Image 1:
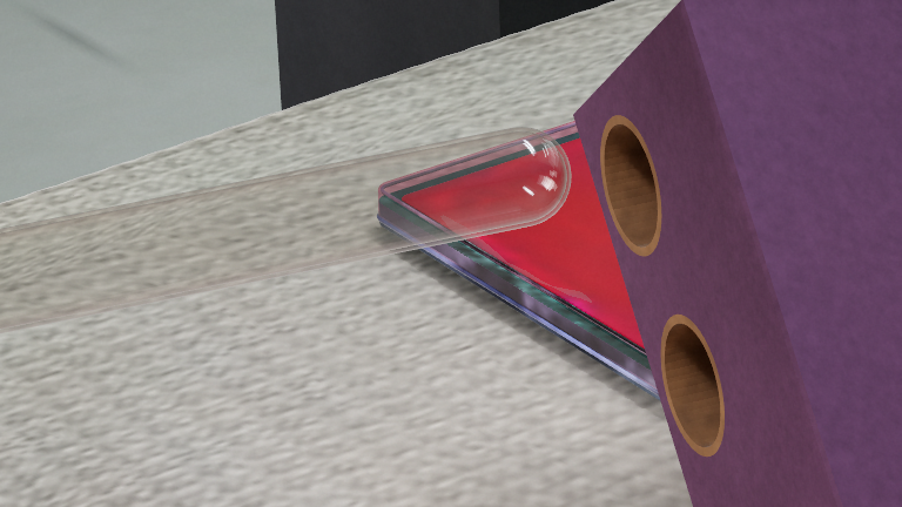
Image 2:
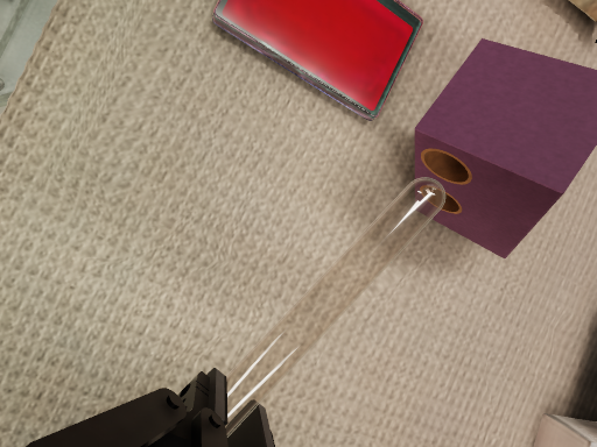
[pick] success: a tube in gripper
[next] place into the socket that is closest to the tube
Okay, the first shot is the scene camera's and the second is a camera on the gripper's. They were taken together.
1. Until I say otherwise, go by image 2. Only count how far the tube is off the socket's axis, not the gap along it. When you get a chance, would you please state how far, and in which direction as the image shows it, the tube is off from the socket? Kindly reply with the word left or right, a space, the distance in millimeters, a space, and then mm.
right 1.5 mm

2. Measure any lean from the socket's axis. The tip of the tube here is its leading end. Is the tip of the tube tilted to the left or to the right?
The tip is tilted to the right.

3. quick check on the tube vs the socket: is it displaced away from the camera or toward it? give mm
toward the camera, 6.2 mm

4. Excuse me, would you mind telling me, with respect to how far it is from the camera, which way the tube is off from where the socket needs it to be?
Too near the camera

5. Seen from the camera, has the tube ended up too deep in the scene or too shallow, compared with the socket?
Too shallow
